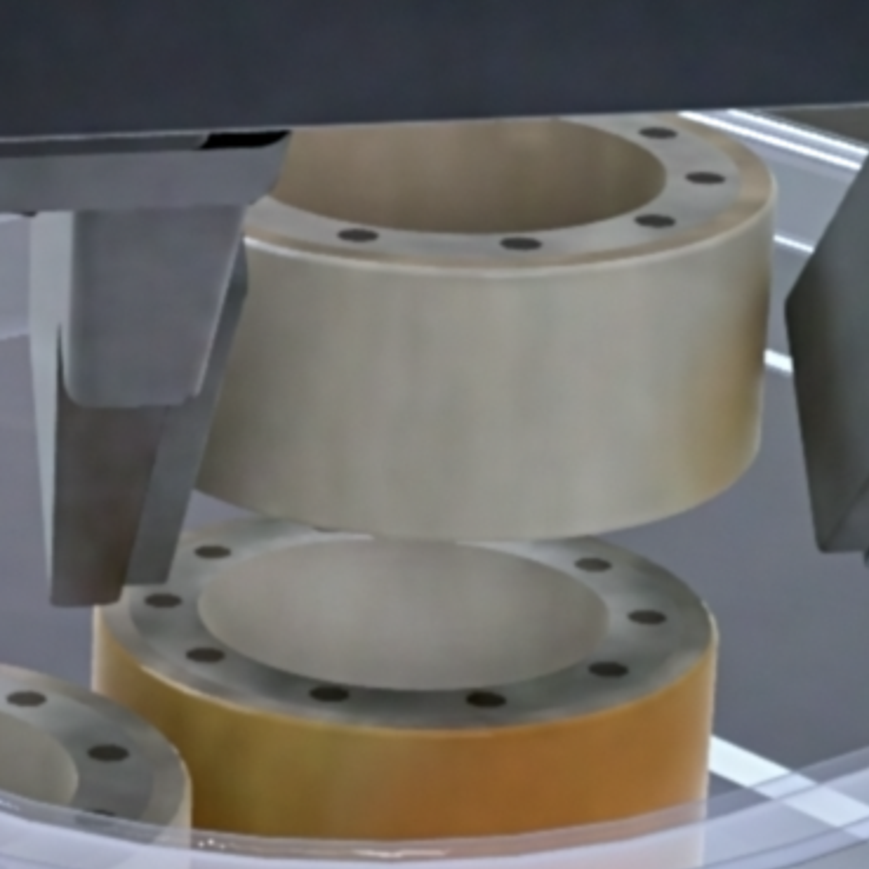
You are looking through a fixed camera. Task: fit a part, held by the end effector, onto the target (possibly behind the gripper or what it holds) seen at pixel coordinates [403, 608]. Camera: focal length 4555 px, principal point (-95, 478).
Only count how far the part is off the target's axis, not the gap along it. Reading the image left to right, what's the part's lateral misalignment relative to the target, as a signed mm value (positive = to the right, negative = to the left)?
+2 mm

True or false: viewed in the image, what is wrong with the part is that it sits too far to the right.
True

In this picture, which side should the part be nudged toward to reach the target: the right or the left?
It should be nudged toward the left.
